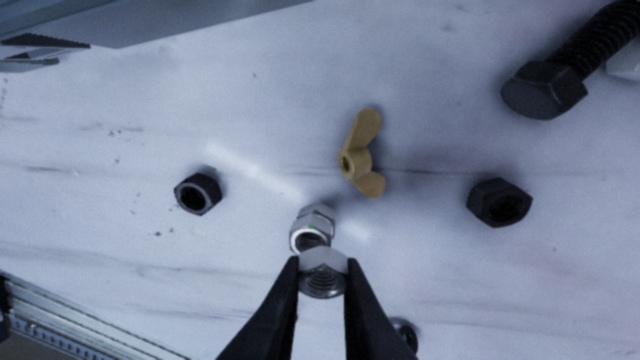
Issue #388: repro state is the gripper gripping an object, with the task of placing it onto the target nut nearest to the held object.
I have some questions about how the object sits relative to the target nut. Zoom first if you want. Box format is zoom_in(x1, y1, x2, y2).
zoom_in(260, 200, 380, 320)
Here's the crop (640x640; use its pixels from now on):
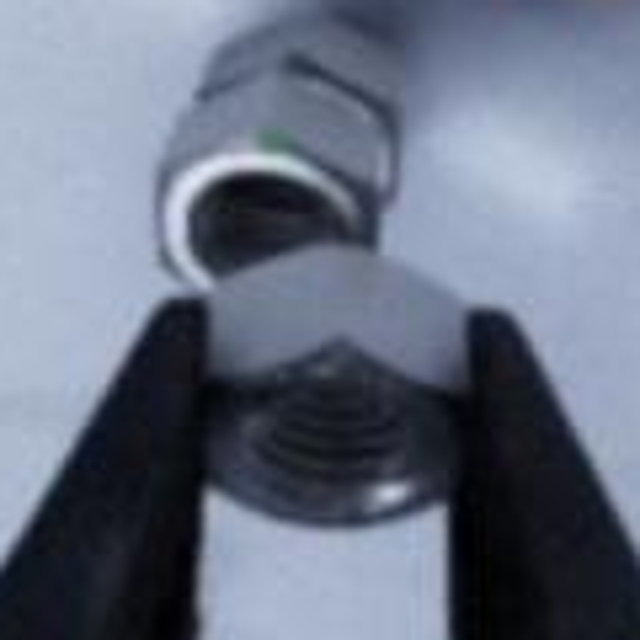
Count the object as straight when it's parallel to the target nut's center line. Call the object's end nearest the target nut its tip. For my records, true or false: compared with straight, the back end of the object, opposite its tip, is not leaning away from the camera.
False
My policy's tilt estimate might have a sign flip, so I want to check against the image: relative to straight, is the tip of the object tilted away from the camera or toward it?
The tip is tilted toward the camera.
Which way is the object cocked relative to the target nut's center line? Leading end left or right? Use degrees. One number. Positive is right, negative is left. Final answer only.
-5.7
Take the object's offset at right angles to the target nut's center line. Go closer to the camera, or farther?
Farther.
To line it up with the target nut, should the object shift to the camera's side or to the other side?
the other side
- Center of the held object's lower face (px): [334, 332]
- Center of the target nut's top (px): [262, 236]
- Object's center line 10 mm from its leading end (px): [331, 432]
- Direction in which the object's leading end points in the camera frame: [0.03, -0.51, 0.86]
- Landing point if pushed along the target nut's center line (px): [346, 241]
